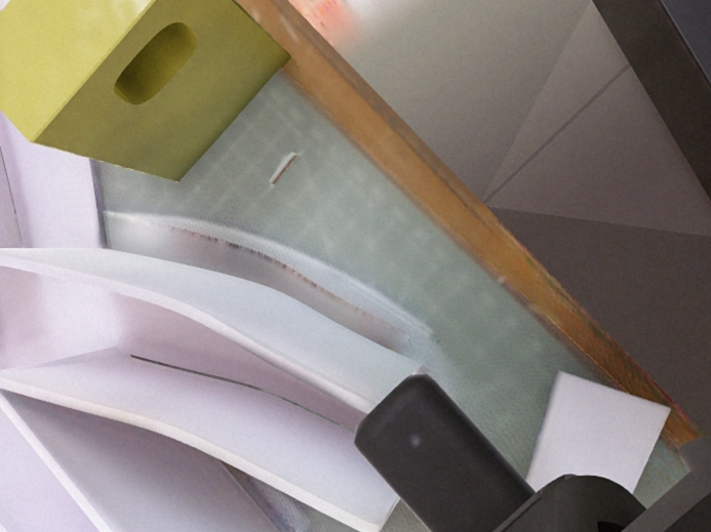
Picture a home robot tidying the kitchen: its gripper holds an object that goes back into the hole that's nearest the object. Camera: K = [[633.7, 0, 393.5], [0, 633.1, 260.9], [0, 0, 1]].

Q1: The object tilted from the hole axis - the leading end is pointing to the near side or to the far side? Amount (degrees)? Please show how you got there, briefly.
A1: If it were straight, the object would be seen about 90° from end-on
It's seen about 86° from end-on
Its rear end leans 90 - 86 = 4° to the near side, so its leading end points to the far side
=> 4° to the far side
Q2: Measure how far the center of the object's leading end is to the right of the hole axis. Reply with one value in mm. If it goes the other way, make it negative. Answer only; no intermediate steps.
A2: -16.6
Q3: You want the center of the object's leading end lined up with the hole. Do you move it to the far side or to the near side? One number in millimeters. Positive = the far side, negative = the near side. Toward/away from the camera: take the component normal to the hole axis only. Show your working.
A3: Leading end at [384, 400], hole at [157, 64]
Gap along the axis ≈ 106.0 mm
Pushed straight in, it lands at [107, 103]
Its miss has a component of 2.7 px to the near side
Scale that way ≈ 2.36 px/mm
Offset = 2.7 / 2.36 = 1.1 mm
=> +1.1
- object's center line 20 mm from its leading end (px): [442, 465]
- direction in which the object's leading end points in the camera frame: [-0.68, -0.70, 0.22]
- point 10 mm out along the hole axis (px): [181, 89]
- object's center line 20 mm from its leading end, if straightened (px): [442, 463]
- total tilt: 4°
